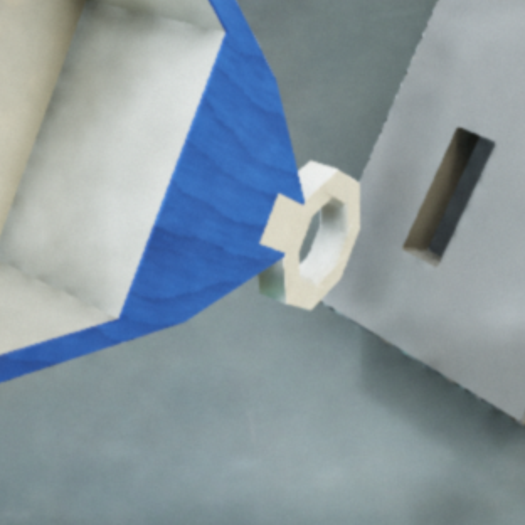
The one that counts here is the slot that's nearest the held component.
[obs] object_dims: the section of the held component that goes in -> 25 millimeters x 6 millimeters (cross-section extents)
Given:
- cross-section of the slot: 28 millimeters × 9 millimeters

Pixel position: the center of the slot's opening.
[447, 197]

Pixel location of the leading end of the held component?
[337, 248]

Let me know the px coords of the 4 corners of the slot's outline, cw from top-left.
[457, 126], [496, 142], [437, 267], [401, 249]

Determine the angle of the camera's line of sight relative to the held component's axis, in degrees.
25 degrees

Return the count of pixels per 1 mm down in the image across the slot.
4.9

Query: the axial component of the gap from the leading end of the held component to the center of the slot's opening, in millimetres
25 mm

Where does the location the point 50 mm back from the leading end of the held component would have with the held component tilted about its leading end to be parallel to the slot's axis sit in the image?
[166, 244]

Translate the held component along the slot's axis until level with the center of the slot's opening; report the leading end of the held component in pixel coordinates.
[396, 250]

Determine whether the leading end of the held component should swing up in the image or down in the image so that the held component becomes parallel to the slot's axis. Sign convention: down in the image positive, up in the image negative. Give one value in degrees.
-9

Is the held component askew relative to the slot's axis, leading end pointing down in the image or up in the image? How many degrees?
Down, 9 degrees

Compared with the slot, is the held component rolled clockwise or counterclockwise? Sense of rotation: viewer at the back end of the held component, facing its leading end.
Counterclockwise

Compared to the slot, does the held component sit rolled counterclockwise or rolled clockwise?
Counterclockwise

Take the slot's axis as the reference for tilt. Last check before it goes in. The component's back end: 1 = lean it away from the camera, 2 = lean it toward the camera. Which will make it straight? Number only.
1

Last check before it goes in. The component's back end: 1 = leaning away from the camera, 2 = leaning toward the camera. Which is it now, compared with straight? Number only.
2

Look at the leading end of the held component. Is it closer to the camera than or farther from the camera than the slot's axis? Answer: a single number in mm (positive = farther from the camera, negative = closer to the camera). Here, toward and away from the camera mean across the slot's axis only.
+10

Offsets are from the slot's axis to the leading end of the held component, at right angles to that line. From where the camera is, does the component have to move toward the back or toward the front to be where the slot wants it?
front
